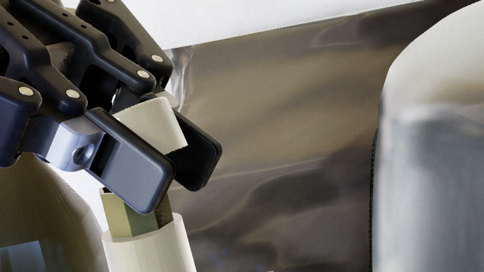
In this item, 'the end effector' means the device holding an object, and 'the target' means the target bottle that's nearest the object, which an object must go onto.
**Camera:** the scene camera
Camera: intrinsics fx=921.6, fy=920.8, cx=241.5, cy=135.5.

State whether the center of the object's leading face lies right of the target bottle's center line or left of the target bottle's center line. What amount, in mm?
9 mm right
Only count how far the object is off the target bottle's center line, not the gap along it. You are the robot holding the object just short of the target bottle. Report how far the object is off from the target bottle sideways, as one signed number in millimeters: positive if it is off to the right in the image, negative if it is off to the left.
+9 mm
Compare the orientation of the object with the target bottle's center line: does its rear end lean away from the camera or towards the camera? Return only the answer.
away
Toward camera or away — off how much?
4 mm toward the camera.
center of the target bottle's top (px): (130, 183)
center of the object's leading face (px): (149, 161)
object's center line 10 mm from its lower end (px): (138, 136)
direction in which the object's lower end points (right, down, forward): [0.39, 0.92, 0.00]
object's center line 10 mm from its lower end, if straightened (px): (142, 135)
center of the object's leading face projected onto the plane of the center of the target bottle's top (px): (153, 179)
